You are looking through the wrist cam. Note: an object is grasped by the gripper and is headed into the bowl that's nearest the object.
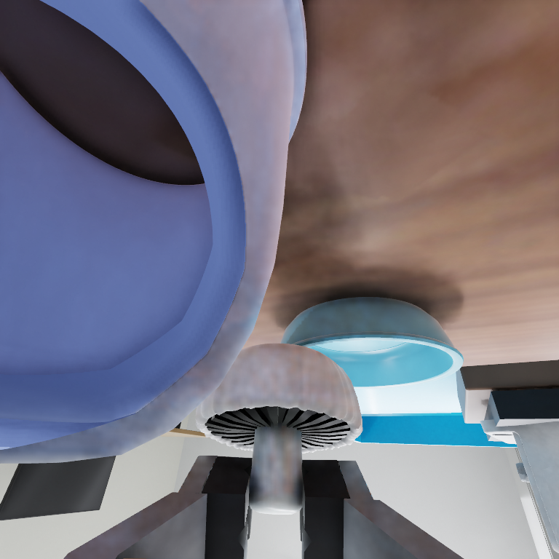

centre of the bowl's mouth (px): [361, 369]
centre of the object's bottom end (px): [280, 368]
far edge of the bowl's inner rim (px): [354, 387]
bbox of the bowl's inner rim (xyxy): [279, 341, 454, 387]
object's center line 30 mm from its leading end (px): [276, 482]
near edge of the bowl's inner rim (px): [371, 340]
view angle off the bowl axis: 75°
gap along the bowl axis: 8 mm
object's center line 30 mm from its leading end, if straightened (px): [274, 483]
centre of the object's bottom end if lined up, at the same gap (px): [363, 391]
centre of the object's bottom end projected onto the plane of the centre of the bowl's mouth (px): [281, 344]
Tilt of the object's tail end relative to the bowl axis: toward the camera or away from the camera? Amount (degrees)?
toward, 11°
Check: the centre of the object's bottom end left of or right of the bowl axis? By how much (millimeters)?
left, 29 mm
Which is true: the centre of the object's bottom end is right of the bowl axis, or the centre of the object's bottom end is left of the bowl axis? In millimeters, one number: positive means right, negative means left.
-29
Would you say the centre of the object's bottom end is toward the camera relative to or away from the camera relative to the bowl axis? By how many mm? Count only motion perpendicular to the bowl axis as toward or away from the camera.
toward, 30 mm
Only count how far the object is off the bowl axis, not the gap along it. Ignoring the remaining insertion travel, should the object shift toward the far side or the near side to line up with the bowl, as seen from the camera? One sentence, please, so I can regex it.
It should shift toward the far side.
